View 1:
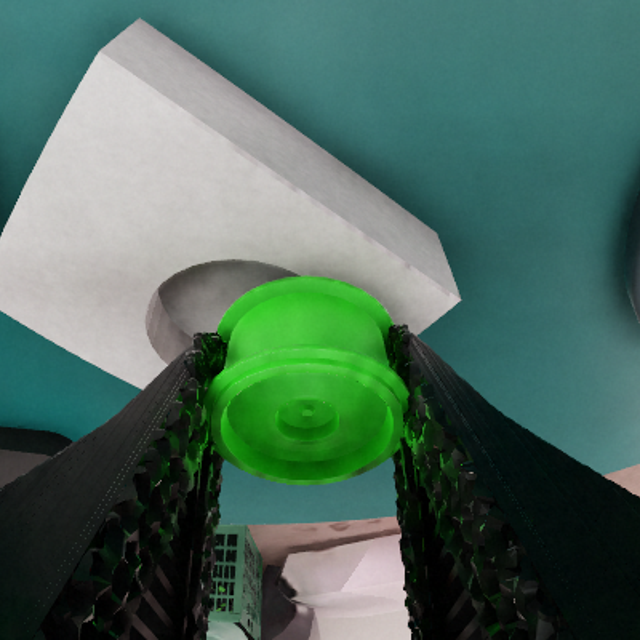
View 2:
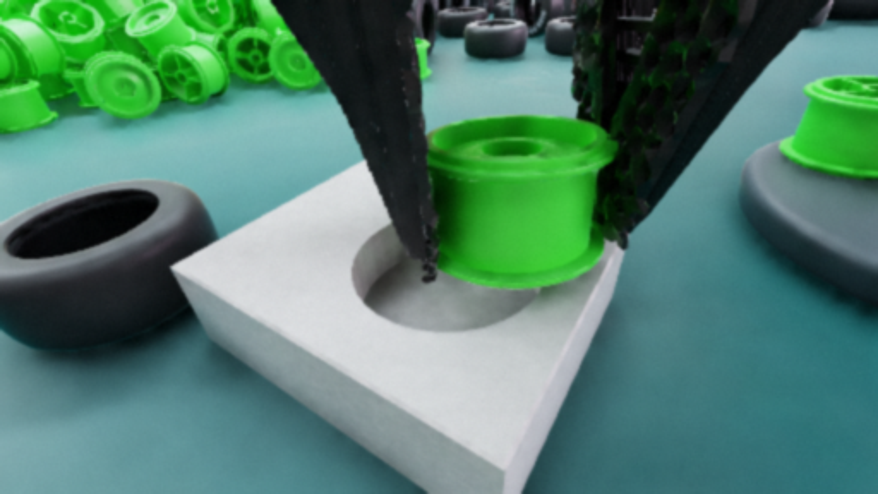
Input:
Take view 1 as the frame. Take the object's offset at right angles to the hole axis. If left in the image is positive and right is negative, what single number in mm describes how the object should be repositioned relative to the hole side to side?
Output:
+12 mm

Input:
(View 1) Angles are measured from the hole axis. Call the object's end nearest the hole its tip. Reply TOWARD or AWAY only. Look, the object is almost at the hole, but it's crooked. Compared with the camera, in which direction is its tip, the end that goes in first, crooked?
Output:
AWAY

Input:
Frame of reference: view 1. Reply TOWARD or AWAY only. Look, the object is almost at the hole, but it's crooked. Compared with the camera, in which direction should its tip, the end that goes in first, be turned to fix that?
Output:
TOWARD

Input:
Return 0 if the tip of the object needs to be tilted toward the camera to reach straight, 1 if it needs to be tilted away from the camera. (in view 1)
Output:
0
